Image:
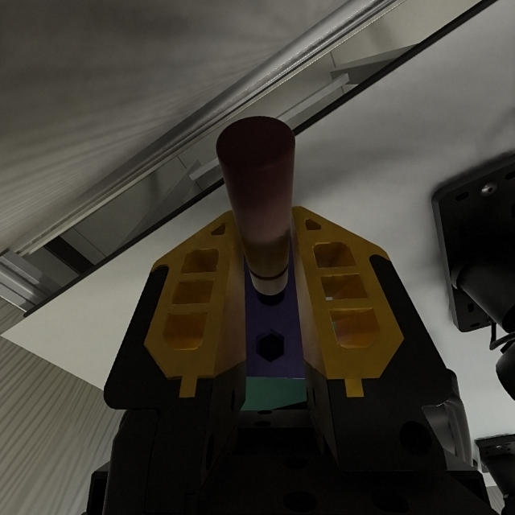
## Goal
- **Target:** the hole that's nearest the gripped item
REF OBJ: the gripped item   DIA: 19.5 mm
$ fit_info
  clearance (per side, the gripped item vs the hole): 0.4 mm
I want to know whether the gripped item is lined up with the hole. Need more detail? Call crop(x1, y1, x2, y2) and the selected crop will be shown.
crop(200, 190, 360, 350)
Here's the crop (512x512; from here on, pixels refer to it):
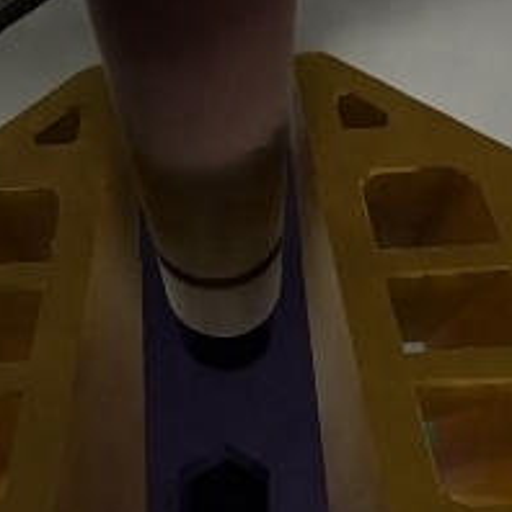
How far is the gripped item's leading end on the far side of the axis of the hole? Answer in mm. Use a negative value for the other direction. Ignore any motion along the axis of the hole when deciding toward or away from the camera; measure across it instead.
-2
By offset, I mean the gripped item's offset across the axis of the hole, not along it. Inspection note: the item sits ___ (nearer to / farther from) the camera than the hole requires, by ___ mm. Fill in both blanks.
Nearer to, 2 mm
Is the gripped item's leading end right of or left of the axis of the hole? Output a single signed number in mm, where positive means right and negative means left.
0
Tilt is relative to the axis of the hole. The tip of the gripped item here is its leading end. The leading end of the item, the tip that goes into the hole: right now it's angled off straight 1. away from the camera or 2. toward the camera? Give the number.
2
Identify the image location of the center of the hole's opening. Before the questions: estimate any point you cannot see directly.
x=225, y=322
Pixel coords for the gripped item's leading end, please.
x=223, y=285
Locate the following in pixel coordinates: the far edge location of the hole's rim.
x=221, y=277
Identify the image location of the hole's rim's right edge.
x=273, y=318
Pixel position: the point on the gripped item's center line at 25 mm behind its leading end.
x=216, y=219
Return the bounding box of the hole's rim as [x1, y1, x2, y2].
[177, 277, 273, 370]
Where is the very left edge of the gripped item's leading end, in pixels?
x=167, y=290
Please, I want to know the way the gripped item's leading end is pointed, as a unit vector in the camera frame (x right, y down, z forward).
[0.09, 0.46, 0.88]
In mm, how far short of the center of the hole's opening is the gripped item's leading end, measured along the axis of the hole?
32 mm
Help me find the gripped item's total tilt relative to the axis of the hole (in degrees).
4
